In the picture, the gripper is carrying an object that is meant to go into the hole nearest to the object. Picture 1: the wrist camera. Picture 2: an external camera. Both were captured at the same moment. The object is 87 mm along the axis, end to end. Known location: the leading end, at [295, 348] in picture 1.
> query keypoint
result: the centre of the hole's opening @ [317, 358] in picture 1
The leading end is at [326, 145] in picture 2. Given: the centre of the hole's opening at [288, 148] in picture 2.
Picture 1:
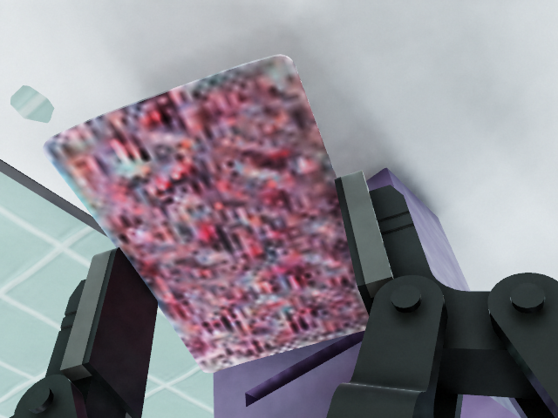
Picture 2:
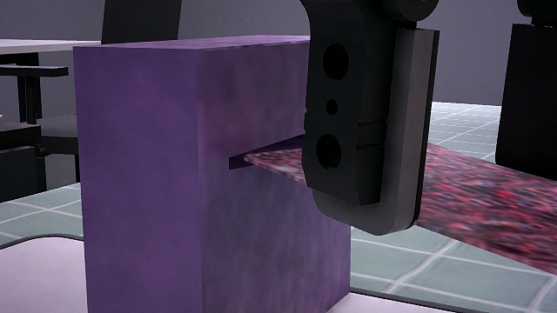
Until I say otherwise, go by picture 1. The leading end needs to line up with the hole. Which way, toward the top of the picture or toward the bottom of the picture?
up

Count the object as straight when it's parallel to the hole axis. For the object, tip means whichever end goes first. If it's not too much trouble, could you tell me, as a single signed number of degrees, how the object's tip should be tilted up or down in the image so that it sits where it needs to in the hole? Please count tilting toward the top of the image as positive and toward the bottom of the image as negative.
+20°

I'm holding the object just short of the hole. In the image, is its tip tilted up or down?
Down

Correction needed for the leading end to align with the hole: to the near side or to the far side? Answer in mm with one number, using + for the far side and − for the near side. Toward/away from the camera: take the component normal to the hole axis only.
1.6

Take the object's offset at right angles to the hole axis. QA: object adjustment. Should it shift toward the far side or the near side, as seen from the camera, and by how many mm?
Far side, 1.6 mm

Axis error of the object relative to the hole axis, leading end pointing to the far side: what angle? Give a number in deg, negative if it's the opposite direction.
11

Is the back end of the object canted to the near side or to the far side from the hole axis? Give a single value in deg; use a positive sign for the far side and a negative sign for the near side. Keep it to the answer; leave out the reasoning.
-11
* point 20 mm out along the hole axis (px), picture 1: [273, 332]
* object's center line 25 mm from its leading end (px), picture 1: [264, 291]
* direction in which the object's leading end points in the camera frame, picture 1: [0.34, 0.74, 0.58]
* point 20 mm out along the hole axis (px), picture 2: [358, 154]
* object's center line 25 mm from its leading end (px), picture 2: [398, 169]
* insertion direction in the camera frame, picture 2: [-0.88, -0.09, 0.46]
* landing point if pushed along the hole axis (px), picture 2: [287, 142]
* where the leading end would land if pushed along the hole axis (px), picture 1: [319, 362]
